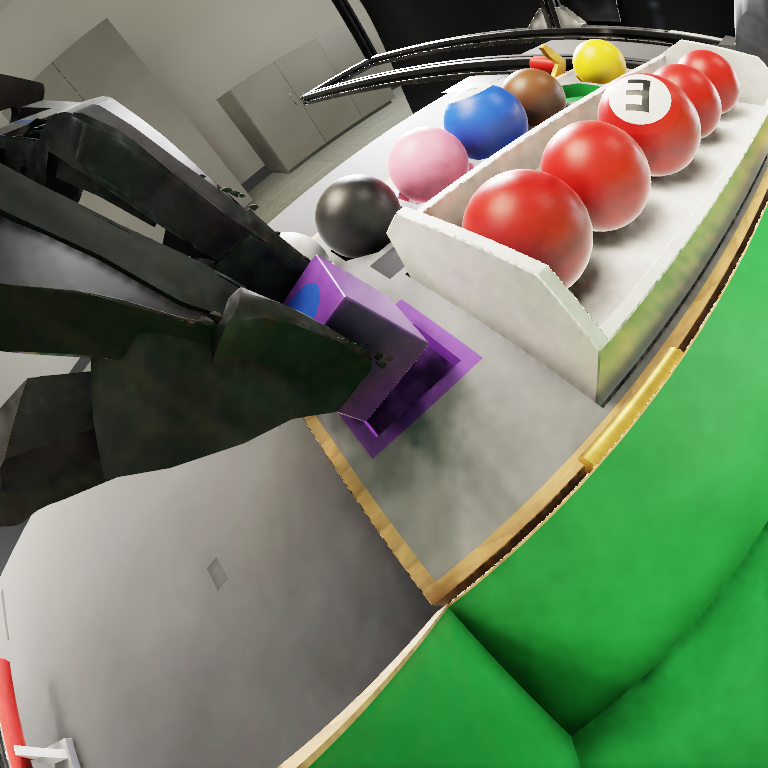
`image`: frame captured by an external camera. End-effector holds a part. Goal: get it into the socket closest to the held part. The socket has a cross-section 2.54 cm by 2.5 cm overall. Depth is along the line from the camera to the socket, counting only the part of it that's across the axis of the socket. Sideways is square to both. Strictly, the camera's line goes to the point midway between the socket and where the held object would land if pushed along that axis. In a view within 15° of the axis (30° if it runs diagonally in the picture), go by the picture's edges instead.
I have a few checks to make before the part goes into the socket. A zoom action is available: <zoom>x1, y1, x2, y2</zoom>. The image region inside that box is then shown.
<zoom>240, 260, 490, 510</zoom>
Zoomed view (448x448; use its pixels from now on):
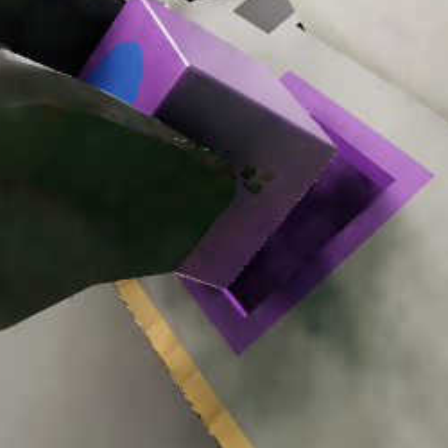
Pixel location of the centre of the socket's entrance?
(266, 194)
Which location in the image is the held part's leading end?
(248, 172)
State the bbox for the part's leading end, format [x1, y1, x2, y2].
[175, 65, 343, 293]
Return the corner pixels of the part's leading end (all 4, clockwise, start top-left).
(267, 65), (343, 152), (226, 293), (175, 189)
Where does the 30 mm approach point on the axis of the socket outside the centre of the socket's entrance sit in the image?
(145, 38)
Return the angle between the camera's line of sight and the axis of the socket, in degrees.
43 degrees
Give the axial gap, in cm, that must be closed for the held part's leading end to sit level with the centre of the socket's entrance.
0.57 cm
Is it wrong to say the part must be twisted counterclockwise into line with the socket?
No
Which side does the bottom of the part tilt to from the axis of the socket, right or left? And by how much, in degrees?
right, 21 degrees
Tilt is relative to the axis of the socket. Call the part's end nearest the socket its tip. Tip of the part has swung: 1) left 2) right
2
